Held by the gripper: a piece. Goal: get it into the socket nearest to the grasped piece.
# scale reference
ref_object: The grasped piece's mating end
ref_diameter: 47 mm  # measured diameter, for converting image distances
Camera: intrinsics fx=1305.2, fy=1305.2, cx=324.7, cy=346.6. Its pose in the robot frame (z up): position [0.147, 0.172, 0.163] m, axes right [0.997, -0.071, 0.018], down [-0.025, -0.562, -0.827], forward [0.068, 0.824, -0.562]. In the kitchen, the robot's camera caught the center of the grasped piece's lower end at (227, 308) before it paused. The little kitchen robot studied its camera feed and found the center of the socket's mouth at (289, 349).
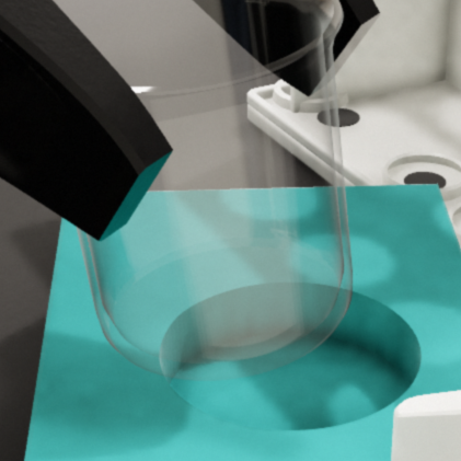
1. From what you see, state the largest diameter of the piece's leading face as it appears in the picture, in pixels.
248 px

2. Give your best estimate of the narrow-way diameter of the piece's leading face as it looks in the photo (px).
135 px

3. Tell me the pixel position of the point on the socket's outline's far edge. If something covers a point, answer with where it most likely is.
(286, 281)

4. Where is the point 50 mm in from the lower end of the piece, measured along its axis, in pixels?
(187, 53)

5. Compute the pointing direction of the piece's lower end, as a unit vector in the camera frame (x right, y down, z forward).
[0.09, 0.81, 0.58]

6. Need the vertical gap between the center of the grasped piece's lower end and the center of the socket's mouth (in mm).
5 mm

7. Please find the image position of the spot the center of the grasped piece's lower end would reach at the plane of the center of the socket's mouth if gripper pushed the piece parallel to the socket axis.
(228, 333)

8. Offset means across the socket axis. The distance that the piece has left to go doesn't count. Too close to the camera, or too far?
Too far.

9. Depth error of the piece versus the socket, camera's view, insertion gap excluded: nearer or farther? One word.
farther

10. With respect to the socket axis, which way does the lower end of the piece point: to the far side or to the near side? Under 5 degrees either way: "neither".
neither

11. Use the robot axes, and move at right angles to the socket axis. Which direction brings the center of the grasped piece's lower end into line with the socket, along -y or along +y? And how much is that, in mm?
-y, 6 mm

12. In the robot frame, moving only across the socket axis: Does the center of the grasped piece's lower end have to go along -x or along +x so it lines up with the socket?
+x

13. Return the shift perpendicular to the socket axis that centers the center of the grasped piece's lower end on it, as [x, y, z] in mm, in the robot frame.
[11.2, -5.9, 0.0]

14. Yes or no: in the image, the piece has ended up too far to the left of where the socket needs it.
Yes

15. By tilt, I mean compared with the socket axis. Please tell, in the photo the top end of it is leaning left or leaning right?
left

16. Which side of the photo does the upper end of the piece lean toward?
The left.

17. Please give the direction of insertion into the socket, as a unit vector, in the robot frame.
[0.00, 0.00, -1.00]

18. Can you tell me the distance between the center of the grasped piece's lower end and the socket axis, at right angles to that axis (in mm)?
13 mm

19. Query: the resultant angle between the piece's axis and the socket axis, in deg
6.2 degrees
